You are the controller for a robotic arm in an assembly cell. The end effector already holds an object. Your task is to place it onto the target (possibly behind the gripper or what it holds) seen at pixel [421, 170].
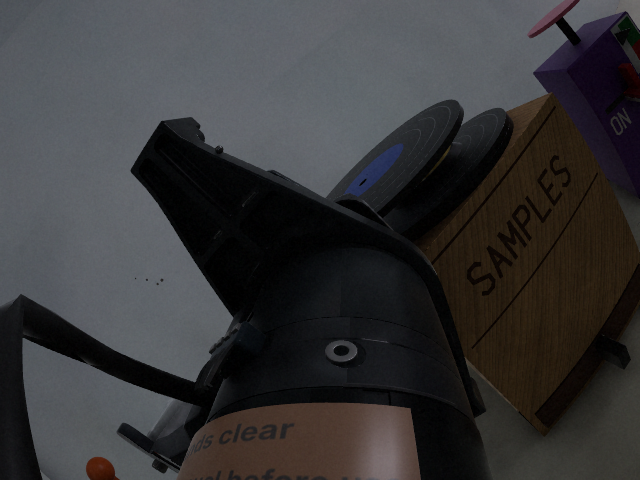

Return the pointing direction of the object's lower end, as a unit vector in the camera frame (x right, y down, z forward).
[0.72, 0.66, 0.23]

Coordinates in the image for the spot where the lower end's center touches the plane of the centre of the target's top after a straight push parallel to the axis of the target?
(397,199)

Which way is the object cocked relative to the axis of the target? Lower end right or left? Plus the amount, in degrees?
1.7° left

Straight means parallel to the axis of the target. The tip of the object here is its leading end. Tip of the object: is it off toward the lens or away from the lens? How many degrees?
Away from the lens, 6.8°

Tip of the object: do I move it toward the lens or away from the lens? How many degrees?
Toward the lens, 6.8°

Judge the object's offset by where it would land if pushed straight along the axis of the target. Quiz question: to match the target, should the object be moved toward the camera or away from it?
Away from it

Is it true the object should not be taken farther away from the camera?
No

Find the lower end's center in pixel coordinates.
(375,177)

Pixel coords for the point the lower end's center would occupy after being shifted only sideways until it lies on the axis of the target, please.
(400,149)
